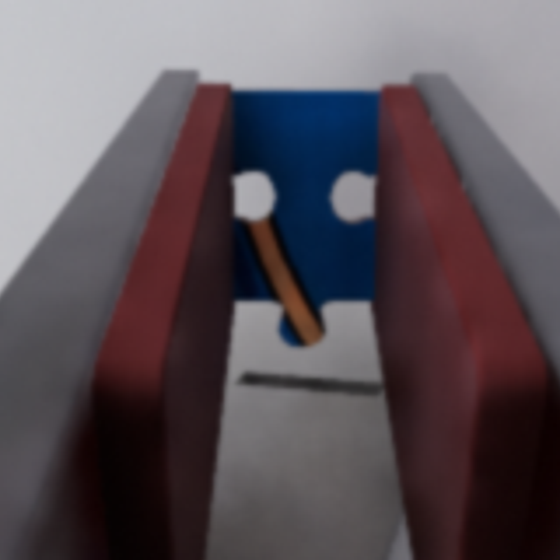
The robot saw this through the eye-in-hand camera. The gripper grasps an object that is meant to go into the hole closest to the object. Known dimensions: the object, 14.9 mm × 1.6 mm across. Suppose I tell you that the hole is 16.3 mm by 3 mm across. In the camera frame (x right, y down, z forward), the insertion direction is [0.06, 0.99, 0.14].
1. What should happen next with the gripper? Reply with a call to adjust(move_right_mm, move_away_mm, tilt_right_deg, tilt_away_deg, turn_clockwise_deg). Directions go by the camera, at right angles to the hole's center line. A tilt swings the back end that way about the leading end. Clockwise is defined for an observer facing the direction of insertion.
adjust(0.5, 6.7, -4, 0, 21)
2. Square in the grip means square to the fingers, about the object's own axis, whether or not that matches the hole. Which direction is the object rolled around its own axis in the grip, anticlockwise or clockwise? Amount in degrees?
0 deg
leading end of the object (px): [301, 344]
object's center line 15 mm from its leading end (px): [303, 193]
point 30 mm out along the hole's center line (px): [289, 106]
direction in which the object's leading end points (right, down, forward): [-0.01, 0.99, 0.12]
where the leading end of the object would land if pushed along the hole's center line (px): [306, 414]
